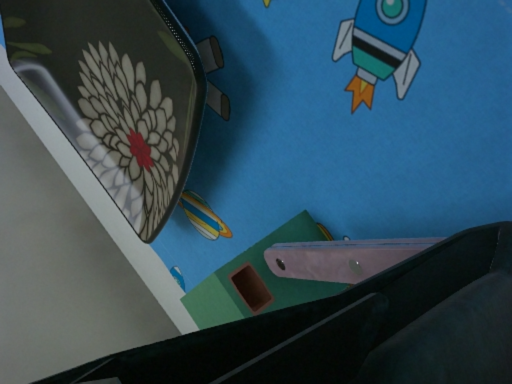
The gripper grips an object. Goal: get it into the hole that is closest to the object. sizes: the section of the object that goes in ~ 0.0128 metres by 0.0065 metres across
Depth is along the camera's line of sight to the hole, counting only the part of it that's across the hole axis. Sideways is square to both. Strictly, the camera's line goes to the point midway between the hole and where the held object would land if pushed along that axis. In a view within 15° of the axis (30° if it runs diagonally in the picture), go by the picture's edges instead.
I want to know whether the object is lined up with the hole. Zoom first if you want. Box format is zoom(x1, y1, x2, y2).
zoom(190, 180, 350, 340)
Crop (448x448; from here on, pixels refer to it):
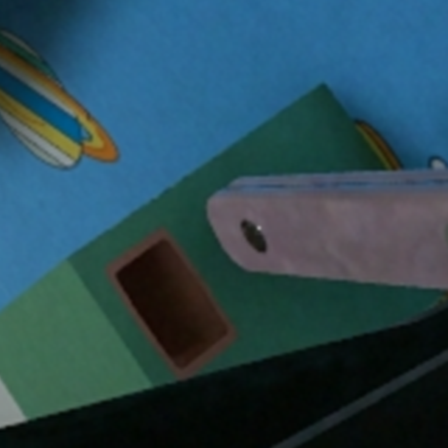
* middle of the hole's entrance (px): (172, 302)
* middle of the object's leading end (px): (230, 223)
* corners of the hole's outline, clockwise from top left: (111, 274), (165, 235), (231, 330), (178, 372)
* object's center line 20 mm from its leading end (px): (300, 225)
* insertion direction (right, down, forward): [-0.38, 0.39, 0.83]
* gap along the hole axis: 8.9 mm
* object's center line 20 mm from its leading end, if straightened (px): (290, 184)
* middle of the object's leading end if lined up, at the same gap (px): (195, 289)
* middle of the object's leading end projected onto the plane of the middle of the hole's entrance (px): (206, 239)
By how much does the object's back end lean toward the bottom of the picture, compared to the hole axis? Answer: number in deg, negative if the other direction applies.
16
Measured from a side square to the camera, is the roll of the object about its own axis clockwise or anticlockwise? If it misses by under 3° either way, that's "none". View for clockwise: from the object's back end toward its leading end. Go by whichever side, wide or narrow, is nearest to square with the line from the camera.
anticlockwise
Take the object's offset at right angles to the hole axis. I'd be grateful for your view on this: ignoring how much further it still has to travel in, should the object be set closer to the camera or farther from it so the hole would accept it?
closer
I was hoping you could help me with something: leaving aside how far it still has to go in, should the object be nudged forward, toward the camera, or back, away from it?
forward
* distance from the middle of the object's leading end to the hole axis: 11.9 mm
